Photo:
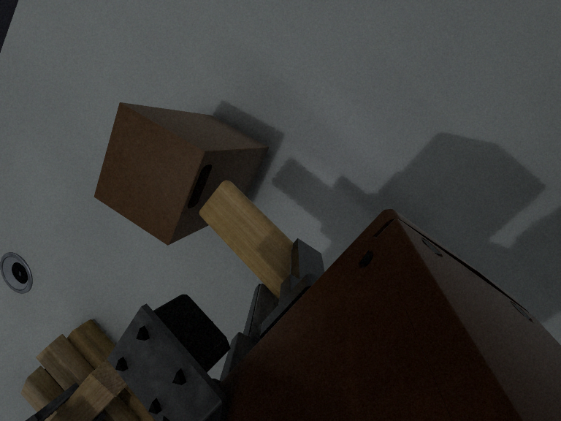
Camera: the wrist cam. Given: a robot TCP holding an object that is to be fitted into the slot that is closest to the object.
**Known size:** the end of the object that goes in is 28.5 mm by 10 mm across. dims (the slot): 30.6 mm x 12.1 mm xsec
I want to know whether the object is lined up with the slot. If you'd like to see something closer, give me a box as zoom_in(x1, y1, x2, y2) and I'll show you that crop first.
zoom_in(140, 120, 320, 300)
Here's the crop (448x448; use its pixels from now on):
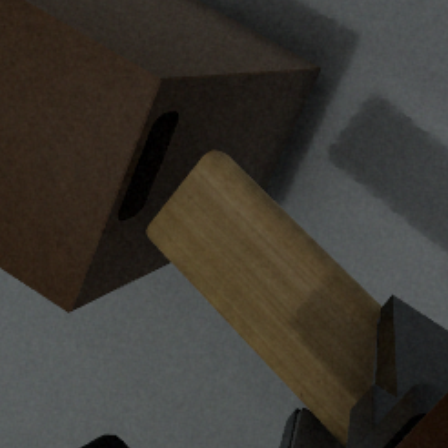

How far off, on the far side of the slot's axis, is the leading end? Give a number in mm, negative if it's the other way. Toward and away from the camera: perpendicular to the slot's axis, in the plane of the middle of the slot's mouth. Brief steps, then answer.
Leading end at (183, 191), slot at (148, 166)
Gap along the axis ≈ 10.1 mm
Pushed straight in, it lands at (150, 171)
Its miss has a component of 4.5 px away from the camera
Scale that way ≈ 1.68 px/mm
Offset = 4.5 / 1.68 = 2.7 mm
Final answer: 2.7

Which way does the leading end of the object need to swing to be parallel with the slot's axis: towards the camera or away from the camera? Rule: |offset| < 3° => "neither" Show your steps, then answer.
If it were straight, the object would be seen about 69° from end-on
It's seen about 65° from end-on
Its rear end leans 69 - 65 = 4° towards the camera, so its leading end points away from the camera
Final answer: towards

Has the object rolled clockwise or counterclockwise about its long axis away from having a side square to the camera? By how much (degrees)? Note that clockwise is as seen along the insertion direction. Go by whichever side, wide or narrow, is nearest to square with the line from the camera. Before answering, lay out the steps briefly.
Across its leading end, its midline runs from (150, 233) to (217, 148)
Square to the camera, that would run from (141, 231) to (224, 153)
So it's rolled about 19° counterclockwise
Final answer: 19° counterclockwise

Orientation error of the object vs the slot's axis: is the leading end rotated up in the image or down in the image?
up

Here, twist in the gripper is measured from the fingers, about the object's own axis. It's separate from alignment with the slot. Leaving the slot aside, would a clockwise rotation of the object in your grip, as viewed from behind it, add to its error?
Yes

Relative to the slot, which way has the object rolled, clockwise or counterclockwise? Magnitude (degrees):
10° clockwise

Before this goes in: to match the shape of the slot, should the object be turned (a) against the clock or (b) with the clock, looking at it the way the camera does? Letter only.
a
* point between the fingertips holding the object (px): (365, 380)
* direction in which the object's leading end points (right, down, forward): [-0.70, -0.67, 0.26]
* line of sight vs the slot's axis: 66°
